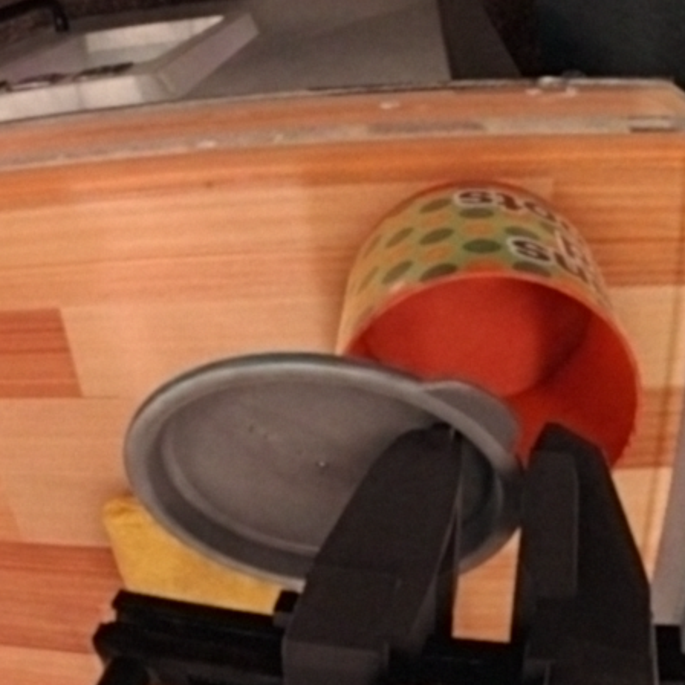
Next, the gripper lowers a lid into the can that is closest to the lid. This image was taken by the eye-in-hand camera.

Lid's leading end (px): (326, 467)
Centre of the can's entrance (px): (486, 416)
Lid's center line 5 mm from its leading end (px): (322, 492)
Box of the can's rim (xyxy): [333, 275, 637, 531]
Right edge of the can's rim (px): (636, 418)
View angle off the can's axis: 34.7°
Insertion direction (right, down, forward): [0.09, -0.49, 0.87]
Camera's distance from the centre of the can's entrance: 17.0 cm
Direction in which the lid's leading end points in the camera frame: [0.11, -0.71, 0.69]
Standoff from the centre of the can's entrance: 29.0 mm
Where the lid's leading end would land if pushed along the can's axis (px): (341, 376)

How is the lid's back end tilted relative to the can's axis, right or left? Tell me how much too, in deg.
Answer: Left, 1.9°

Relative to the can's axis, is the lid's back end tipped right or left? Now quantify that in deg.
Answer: Left, 1.9°

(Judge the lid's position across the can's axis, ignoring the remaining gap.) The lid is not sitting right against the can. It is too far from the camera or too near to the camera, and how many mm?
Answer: Too near to the camera, by 8.6 mm.

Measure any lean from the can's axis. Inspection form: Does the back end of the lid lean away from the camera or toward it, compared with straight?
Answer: The back end leans 16.2° away from the camera.

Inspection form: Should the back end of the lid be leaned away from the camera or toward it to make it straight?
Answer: The back end should be leaned 16.2° toward the camera.
